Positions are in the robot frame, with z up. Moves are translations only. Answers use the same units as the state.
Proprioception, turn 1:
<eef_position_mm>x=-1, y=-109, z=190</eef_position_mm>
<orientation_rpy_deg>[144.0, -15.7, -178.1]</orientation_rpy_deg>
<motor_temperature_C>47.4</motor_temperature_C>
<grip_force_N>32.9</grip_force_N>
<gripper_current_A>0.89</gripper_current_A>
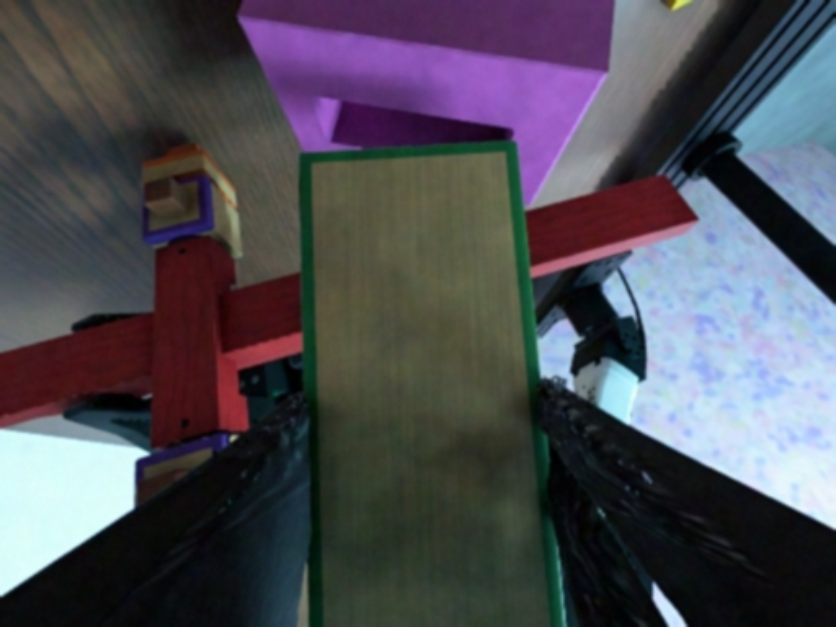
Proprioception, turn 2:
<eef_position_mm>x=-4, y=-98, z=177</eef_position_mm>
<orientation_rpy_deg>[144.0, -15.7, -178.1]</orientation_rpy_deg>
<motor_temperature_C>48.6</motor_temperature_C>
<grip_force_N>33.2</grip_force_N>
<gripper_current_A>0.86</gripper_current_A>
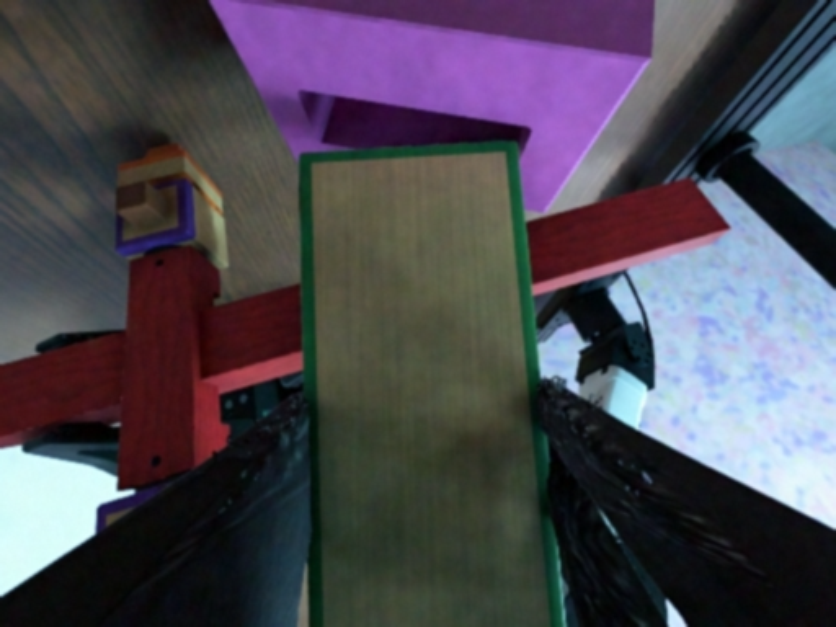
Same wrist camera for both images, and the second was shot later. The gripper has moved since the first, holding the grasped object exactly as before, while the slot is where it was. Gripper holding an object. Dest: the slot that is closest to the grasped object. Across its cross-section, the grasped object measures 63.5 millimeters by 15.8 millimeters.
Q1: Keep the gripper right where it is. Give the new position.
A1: x=-4, y=-98, z=177

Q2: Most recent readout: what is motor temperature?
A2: 48.6 C

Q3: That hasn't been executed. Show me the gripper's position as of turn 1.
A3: x=-1, y=-109, z=190
